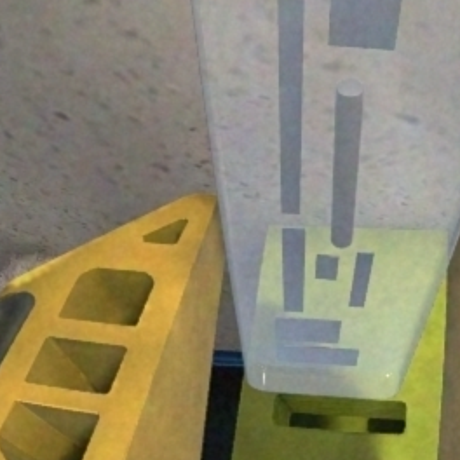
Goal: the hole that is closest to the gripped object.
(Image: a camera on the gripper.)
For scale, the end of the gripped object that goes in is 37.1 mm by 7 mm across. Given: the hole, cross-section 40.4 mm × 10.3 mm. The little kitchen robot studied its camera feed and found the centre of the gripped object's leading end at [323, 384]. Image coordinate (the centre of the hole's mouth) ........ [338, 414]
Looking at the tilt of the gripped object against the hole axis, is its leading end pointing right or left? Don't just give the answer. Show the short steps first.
Leading end at [323, 384]
50 mm back along its center line: [333, 284]
If it were straight, that would be at [289, 313]
The difference has a component of 43.4 px right
At about 5.53 px/mm, that's 43.4 / 5.53 = 7.8 mm
Its tail end leans asin(7.8 / 50) = 9° that way, so its leading end points left
=> Left

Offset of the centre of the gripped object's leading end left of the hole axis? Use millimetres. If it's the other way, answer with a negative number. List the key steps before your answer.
Leading end at [323, 384], hole at [338, 414]
Gap along the axis ≈ 36.7 mm
Pushed straight in, it lands at [338, 414]
Its miss has a component of 0.8 px left
Scale that way ≈ 3.33 px/mm
Offset = 0.8 / 3.33 = 0.2 mm
=> 0.2

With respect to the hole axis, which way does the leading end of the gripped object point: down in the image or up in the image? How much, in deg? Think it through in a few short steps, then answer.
Leading end at [323, 384]
50 mm back along its center line: [333, 284]
If it were straight, that would be at [289, 313]
The difference has a component of 28.5 px up in the image
At about 5.15 px/mm, that's 28.5 / 5.15 = 5.5 mm
Its tail end leans asin(5.5 / 50) = 6° that way, so its leading end points down in the image
=> 6 degrees down
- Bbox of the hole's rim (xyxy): [271, 392, 407, 435]
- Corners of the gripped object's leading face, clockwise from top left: [256, 366], [391, 375], [391, 401], [253, 392]
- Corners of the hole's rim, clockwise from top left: [275, 392], [407, 401], [405, 435], [271, 425]
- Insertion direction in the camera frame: [0.14, 0.47, 0.87]
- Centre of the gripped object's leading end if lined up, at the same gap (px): [324, 383]
